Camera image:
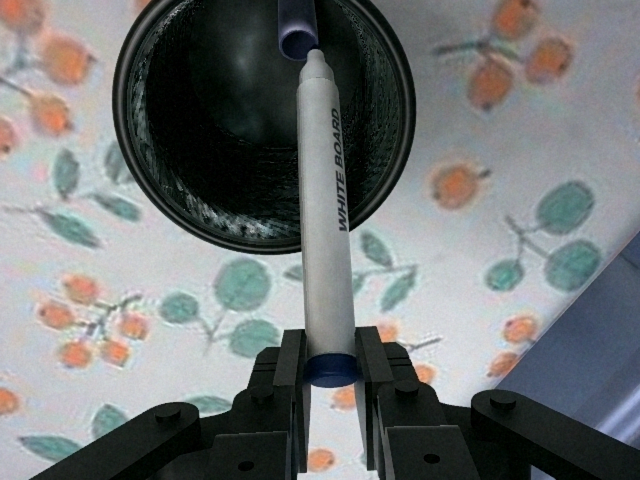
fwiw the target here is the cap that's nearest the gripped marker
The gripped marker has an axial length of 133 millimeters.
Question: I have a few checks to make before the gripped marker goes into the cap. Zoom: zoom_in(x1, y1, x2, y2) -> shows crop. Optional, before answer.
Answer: zoom_in(260, 0, 390, 130)
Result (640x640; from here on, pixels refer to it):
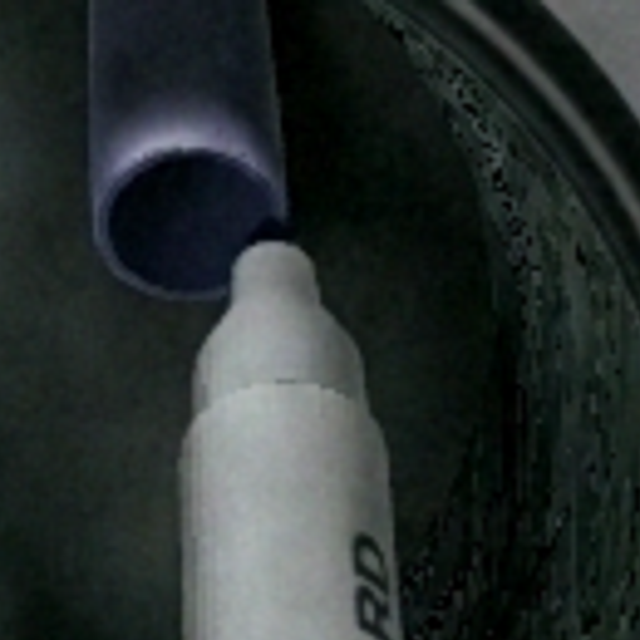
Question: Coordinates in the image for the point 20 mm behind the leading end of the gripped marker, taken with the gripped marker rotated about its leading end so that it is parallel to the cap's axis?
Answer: (285, 406)
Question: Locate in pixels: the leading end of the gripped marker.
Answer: (270, 223)
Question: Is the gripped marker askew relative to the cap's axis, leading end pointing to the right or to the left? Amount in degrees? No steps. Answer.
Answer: 1.2° right
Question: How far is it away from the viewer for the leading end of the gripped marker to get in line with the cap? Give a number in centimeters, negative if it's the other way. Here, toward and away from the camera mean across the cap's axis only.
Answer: 0.29
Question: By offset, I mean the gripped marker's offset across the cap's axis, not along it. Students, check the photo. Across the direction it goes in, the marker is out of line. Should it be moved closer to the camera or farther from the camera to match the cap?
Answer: Farther
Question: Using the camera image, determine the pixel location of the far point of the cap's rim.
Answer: (197, 292)
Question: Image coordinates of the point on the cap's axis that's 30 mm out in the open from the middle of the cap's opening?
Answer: (208, 501)
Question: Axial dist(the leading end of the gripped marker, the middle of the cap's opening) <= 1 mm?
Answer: no
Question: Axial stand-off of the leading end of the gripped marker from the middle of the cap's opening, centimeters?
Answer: 0.38 cm
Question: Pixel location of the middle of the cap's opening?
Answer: (191, 226)
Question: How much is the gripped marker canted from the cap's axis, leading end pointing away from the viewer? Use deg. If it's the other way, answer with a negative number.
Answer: 1.4
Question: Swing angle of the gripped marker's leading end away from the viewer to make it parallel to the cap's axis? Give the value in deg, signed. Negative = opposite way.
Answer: -1.4
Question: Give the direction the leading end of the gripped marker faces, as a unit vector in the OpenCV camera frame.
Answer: [-0.04, -0.86, 0.51]
